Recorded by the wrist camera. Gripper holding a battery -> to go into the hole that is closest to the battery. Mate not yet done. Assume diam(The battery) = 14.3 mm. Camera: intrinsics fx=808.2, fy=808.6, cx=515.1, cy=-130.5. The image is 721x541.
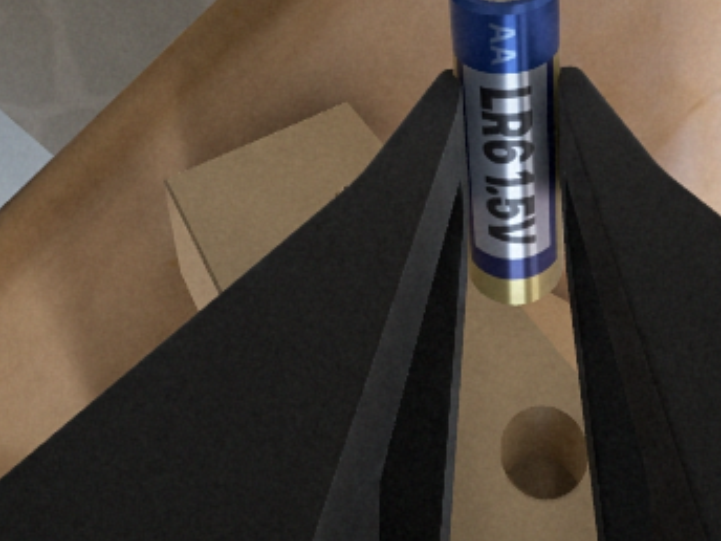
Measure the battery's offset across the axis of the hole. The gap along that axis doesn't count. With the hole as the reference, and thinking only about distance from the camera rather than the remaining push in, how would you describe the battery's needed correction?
Closer to the camera

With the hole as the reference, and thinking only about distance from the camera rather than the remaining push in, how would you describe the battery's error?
Further from the camera than the target

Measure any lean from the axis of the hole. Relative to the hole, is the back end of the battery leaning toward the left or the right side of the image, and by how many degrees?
Toward the left side, 4 degrees

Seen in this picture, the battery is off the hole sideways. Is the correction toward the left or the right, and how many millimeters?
Toward the right, 6.3 mm

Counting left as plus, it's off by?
6.3 mm

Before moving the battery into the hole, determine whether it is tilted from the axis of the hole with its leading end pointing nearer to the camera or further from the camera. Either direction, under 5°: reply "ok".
ok
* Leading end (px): (516, 268)
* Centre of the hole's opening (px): (544, 450)
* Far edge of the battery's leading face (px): (519, 231)
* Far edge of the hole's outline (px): (545, 405)
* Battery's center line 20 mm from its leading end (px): (511, 166)
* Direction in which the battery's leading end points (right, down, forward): [0.03, 0.92, 0.38]
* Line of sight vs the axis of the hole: 31°
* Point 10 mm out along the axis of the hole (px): (546, 412)
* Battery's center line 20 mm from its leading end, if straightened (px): (520, 168)
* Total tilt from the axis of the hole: 4°
